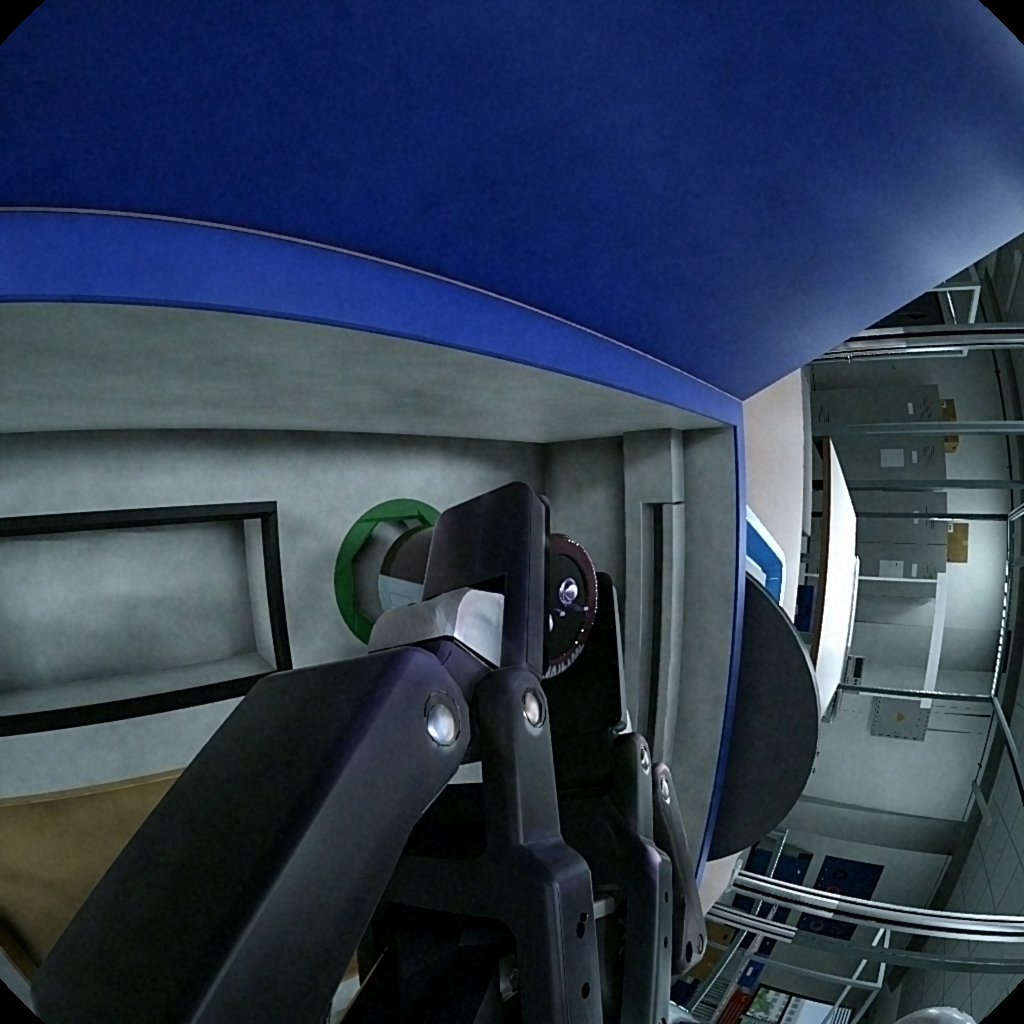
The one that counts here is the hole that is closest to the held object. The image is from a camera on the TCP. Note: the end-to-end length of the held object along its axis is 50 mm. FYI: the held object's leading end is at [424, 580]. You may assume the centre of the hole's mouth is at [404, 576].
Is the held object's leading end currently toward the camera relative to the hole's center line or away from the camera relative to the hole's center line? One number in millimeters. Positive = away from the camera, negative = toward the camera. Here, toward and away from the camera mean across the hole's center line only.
1.8
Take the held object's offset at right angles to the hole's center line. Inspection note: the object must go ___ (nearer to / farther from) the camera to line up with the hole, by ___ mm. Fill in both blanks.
Nearer to, 1.8 mm
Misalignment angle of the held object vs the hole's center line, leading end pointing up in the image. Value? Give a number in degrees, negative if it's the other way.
0.5
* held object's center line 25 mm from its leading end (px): [486, 593]
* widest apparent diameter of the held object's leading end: 111 px
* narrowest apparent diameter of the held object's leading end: 89 px
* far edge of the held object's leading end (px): [465, 588]
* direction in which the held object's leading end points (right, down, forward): [-0.72, -0.02, 0.70]
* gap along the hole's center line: 6.9 mm
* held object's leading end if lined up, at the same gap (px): [418, 579]
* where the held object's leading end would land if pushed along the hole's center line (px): [410, 577]
